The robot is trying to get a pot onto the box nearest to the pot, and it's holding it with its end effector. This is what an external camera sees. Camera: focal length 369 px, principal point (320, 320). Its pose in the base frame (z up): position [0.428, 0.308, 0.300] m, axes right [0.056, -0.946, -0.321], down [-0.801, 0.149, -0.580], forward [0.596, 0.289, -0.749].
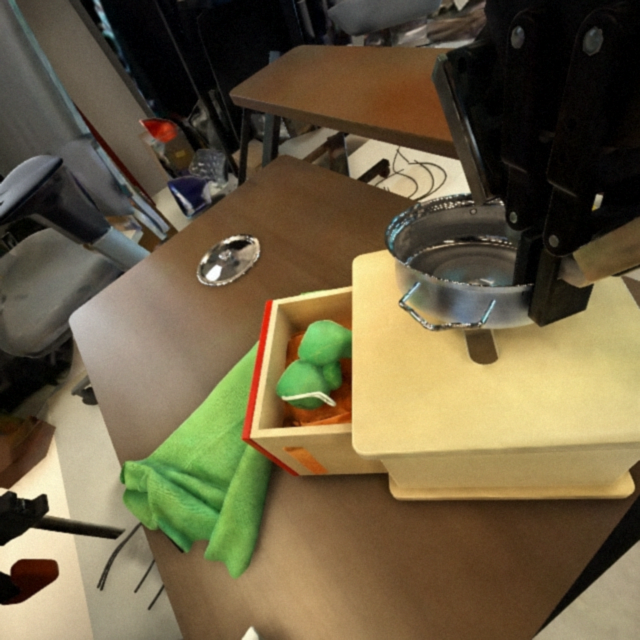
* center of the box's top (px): (478, 318)
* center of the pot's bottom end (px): (477, 280)
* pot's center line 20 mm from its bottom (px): (482, 248)
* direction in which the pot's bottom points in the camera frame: [0.15, 0.77, 0.62]
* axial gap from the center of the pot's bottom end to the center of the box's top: 20 mm
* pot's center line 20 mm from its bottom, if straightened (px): (477, 254)
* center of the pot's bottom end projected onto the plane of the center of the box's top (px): (477, 302)

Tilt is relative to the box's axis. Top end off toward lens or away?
away

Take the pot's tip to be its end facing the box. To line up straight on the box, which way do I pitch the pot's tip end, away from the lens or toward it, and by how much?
Away from the lens, 15.3°

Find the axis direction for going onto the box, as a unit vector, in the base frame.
[0.00, 0.00, -1.00]

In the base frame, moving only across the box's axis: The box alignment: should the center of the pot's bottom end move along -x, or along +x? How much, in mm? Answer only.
12 mm -x

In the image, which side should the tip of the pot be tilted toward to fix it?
Right

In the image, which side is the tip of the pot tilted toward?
Left

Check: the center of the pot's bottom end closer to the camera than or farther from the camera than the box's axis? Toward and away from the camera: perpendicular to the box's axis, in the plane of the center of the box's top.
farther

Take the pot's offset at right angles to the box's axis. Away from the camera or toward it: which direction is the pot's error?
Away from the camera.

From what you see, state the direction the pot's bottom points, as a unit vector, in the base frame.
[-0.24, 0.16, -0.96]
